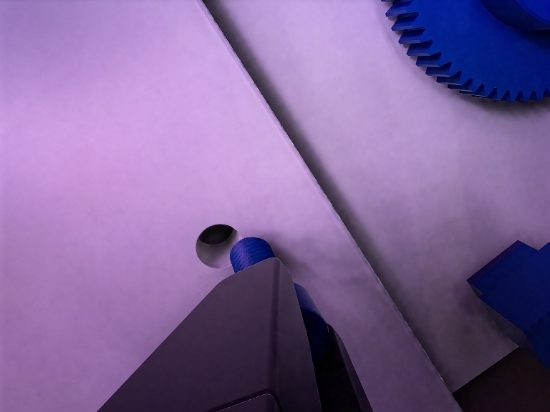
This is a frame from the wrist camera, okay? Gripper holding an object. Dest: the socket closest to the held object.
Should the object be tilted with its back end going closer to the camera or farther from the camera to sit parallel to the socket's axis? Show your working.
If it were straight, the object would be seen about 23° from end-on
It's seen about 30° from end-on
Its back end leans 30 - 23 = 7° farther from the camera, so its leading end points closer to the camera
Answer: closer

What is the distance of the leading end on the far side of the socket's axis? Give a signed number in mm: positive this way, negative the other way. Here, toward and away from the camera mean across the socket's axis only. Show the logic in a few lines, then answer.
Leading end at (250, 254), socket at (219, 246)
Gap along the axis ≈ 2.3 mm
Pushed straight in, it lands at (248, 250)
Its miss has a component of 13.5 px farther from the camera
Scale that way ≈ 4.75 px/mm
Offset = 13.5 / 4.75 = 2.8 mm
Answer: 2.8

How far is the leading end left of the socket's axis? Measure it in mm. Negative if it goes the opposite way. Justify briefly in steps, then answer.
Leading end at (250, 254), socket at (219, 246)
Gap along the axis ≈ 2.3 mm
Pushed straight in, it lands at (248, 250)
Its miss has a component of 25.9 px right
Scale that way ≈ 5.13 px/mm
Offset = 25.9 / 5.13 = 5.0 mm
Answer: -5.0
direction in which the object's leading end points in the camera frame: [-0.25, -0.38, 0.89]
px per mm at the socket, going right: 5.2
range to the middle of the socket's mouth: 10.2 cm
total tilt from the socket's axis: 8°
